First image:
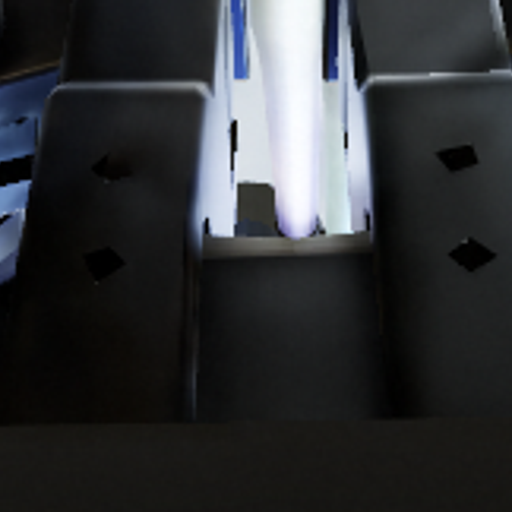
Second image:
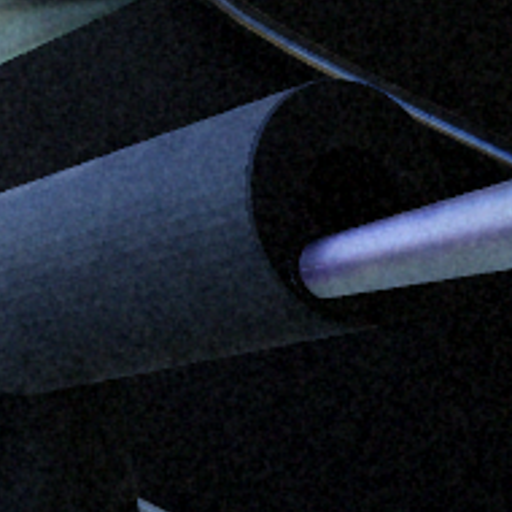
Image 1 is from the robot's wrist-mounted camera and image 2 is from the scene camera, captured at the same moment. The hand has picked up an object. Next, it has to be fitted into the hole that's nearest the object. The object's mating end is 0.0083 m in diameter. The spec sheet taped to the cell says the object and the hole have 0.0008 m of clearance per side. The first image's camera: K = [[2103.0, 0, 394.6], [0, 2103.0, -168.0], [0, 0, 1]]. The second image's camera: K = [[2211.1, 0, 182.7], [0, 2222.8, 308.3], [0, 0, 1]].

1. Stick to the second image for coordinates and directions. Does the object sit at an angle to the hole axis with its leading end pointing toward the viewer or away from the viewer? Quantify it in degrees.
Toward, 2.1°
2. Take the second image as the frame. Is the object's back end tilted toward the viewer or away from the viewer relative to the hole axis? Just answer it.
Away
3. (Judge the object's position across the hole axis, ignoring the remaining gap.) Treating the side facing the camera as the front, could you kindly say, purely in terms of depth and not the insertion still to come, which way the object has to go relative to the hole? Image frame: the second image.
Toward the back
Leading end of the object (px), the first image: x=297, y=226
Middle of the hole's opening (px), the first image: x=244, y=252
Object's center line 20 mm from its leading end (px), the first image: x=294, y=134
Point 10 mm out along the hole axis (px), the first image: x=244, y=209
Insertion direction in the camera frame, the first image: [-0.05, 0.68, 0.73]
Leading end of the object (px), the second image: x=315, y=268
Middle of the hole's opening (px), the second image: x=352, y=201
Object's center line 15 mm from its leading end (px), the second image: x=432, y=242
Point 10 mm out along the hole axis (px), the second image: x=425, y=181
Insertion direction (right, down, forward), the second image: [-0.54, 0.13, 0.83]
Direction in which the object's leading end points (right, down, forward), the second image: [-0.58, 0.13, 0.81]
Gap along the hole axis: 0.04 cm
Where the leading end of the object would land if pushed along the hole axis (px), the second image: x=313, y=269
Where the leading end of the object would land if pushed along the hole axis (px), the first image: x=297, y=227
